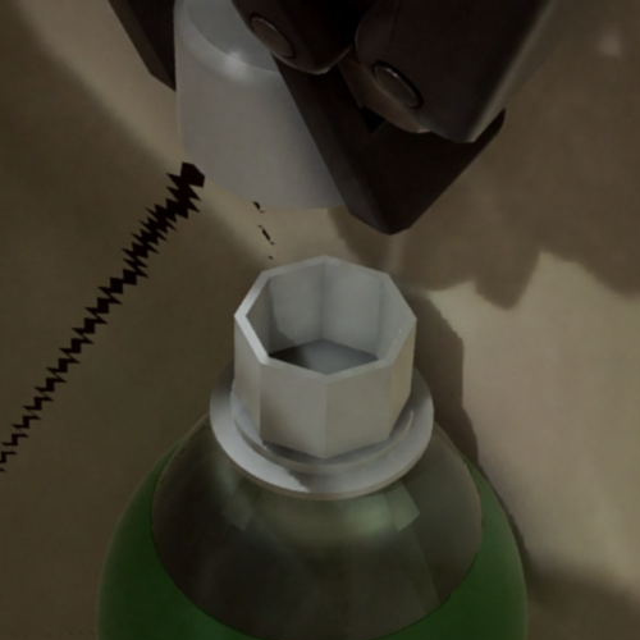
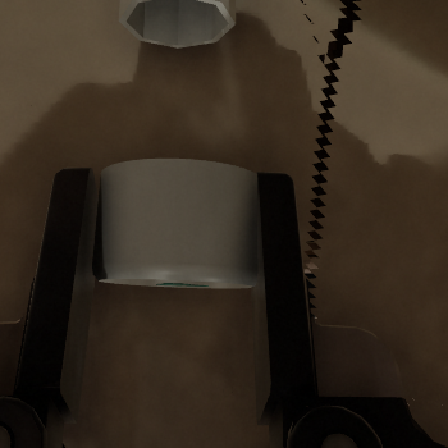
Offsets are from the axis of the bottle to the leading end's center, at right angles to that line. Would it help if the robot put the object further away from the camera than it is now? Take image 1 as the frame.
Yes
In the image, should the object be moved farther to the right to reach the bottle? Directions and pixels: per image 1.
Yes
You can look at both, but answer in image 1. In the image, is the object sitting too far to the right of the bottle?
No
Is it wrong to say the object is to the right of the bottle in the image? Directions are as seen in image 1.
Yes
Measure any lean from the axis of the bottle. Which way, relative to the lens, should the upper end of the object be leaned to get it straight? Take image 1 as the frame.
Away from the lens
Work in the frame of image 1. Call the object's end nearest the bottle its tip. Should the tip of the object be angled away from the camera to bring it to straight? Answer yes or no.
no
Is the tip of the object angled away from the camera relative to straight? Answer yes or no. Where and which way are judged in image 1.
yes
